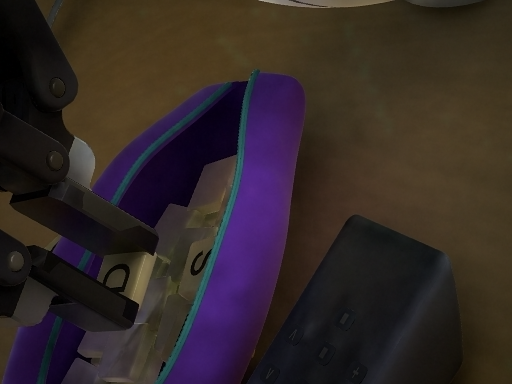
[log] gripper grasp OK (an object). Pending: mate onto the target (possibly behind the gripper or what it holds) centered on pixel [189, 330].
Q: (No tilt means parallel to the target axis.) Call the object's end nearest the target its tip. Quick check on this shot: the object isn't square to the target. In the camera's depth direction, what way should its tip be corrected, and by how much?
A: Toward the camera, 3.8°

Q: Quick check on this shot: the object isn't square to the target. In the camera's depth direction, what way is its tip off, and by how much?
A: Away from the camera, 3.8°

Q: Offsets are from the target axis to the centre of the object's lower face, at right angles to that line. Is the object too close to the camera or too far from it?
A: Too close

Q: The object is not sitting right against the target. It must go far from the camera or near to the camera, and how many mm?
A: Far from the camera, by 1 mm.

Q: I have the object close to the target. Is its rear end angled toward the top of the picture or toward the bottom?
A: Bottom

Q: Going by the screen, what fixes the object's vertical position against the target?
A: Bring it lower

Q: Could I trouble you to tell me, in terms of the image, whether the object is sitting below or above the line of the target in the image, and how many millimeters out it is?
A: Above, 1 mm
